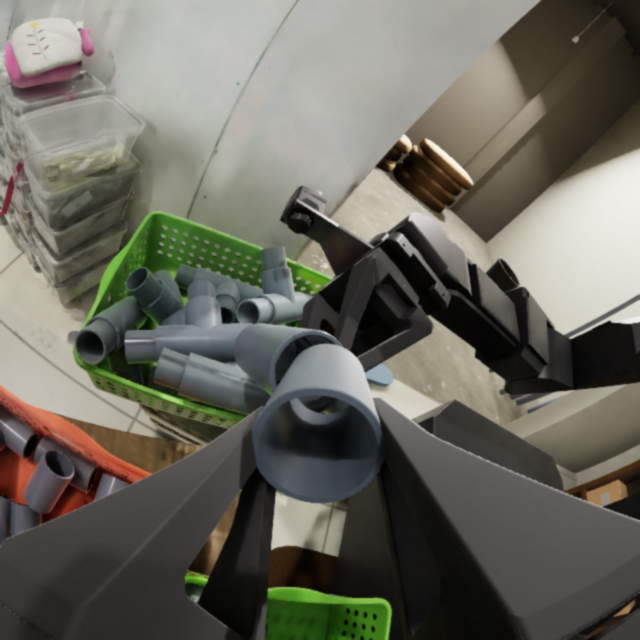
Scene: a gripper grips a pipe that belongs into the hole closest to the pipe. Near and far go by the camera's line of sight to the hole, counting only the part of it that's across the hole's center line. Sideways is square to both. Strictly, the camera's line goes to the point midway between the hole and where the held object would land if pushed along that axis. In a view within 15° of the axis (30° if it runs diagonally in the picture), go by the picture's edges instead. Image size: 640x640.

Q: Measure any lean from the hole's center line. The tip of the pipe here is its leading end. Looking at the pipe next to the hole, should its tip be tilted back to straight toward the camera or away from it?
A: Its tip should be tilted back toward the camera.
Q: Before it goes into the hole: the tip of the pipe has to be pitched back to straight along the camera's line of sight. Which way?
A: Toward the lens
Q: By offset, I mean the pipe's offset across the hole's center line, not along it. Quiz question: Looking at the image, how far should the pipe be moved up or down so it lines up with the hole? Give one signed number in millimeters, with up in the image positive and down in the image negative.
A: +0.8 mm
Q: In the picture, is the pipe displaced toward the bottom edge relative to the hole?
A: Yes
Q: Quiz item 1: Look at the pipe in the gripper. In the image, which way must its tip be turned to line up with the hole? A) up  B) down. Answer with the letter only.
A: B
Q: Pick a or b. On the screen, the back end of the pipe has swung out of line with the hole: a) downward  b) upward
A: a
